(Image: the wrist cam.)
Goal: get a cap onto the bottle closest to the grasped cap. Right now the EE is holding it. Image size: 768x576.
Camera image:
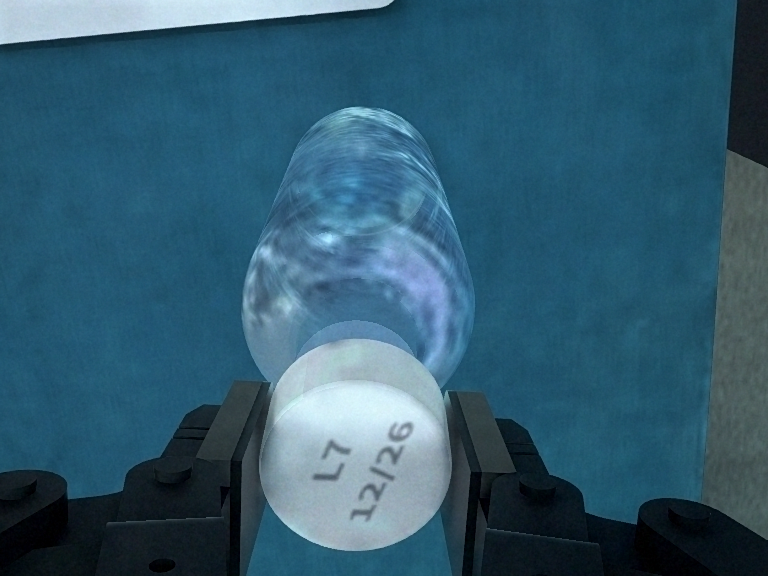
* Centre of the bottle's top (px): (356, 379)
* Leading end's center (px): (357, 419)
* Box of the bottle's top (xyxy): [293, 321, 418, 434]
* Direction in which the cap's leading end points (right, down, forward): [-0.02, -0.32, 0.95]
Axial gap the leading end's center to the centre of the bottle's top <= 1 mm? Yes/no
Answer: No
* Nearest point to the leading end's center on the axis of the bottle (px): (355, 429)
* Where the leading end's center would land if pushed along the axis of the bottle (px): (358, 370)
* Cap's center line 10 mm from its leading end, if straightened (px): (357, 448)
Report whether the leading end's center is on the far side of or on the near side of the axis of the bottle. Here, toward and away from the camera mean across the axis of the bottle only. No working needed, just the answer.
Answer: Near side
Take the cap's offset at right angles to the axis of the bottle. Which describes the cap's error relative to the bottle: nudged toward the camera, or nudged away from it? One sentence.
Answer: It's nudged toward the camera.
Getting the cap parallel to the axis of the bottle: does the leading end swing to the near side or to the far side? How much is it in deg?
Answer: 1° to the near side
